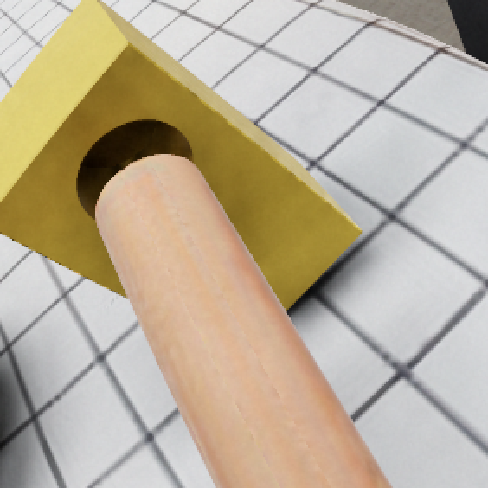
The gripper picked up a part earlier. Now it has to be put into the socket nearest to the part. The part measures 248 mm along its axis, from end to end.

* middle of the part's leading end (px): [144, 193]
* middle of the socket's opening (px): [135, 175]
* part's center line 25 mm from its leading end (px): [184, 270]
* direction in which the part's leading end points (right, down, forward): [-0.42, -0.70, 0.58]

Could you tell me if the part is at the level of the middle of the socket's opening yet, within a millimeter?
no
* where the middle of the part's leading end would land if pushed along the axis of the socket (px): [126, 157]

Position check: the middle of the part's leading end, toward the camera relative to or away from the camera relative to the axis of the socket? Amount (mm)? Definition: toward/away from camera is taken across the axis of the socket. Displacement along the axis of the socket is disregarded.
6.4 mm toward

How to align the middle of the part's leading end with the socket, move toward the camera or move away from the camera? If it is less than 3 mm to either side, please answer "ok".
away

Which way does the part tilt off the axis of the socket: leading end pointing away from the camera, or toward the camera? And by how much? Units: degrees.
13° toward

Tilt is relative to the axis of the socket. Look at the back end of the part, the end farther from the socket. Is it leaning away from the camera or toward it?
Away
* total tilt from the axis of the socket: 13°
